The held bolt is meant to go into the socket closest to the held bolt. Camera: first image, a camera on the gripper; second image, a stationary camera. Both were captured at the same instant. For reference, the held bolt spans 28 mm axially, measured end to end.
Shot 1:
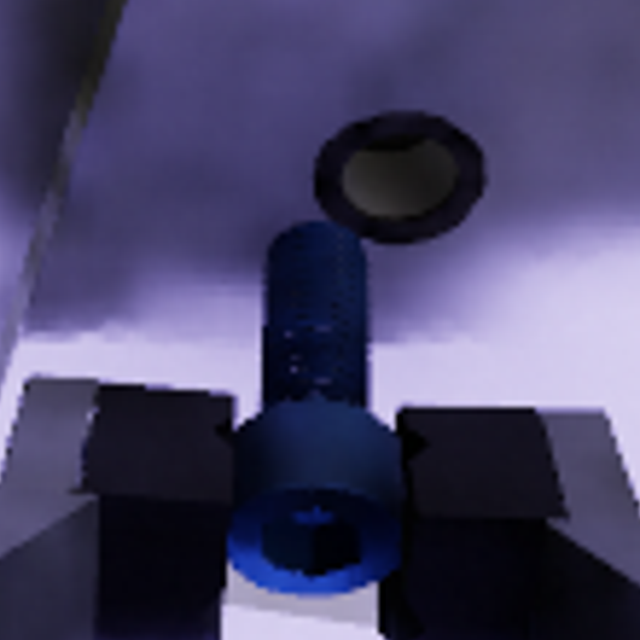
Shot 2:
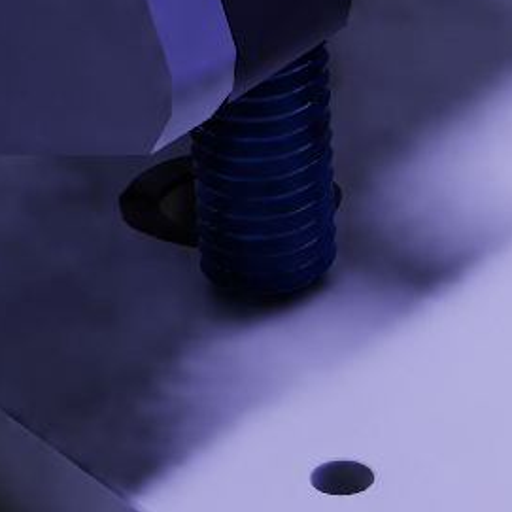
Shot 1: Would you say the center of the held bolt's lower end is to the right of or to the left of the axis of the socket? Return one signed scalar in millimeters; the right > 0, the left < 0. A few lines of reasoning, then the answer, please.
Leading end at (316, 259), socket at (400, 180)
Gap along the axis ≈ 0.6 mm
Pushed straight in, it lands at (316, 253)
Its miss has a component of 91.2 px to the left
Scale that way ≈ 13.08 px/mm
Offset = 91.2 / 13.08 = 7.0 mm
=> -7.0
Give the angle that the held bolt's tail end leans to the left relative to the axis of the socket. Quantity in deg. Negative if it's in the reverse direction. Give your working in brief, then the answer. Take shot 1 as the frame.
Leading end at (316, 259)
20 mm back along its center line: (314, 455)
If it were straight, that would be at (332, 451)
The difference has a component of 18.8 px to the left
At about 14.48 px/mm, that's 18.8 / 14.48 = 1.3 mm
Its tail end leans asin(1.3 / 20) = 4° that way, so its leading end points to the right
=> 4
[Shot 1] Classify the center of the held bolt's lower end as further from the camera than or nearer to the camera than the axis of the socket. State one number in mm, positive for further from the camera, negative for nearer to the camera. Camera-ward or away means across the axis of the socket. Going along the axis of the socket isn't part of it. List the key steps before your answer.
Shot 1: leading end at (316, 259), socket at (400, 180)
Shot 2: leading end at (268, 261), socket at (230, 197)
Let g be the gap along the axis, d the offset away from shot 1's camera, and s the offset to the right in shot 1
s ≈ -7.0 mm
In shot 1 it looks 5.2 mm out along the axis: 0.65 g + 0.76 d + 0.03 s = 5.2
In shot 2 it looks -3.8 mm out along the axis: 0.89 g - 0.24 d + 0.4 s = -3.8
Solving: g = 0.6 mm, d = 6.6 mm
=> 6.6
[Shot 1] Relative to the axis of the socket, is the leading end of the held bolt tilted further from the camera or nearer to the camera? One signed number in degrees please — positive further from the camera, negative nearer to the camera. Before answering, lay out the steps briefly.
Leading end at (316, 259)
20 mm back along its center line: (314, 455)
If it were straight, that would be at (332, 451)
The difference has a component of 1.8 px further from the camera
At about 9.45 px/mm, that's 1.8 / 9.45 = 0.2 mm
Its tail end leans asin(0.2 / 20) = 1° that way, so its leading end points nearer to the camera
=> -1
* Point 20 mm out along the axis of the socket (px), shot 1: (427, 370)
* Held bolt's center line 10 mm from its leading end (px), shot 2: (259, 112)
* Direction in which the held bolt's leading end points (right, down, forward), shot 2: [-0.05, 0.81, 0.58]
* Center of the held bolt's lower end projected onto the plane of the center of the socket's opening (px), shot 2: (269, 270)
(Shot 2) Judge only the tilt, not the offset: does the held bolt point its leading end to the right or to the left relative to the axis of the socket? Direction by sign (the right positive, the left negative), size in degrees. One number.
1
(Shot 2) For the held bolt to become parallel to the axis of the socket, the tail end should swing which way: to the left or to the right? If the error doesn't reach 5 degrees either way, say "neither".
neither
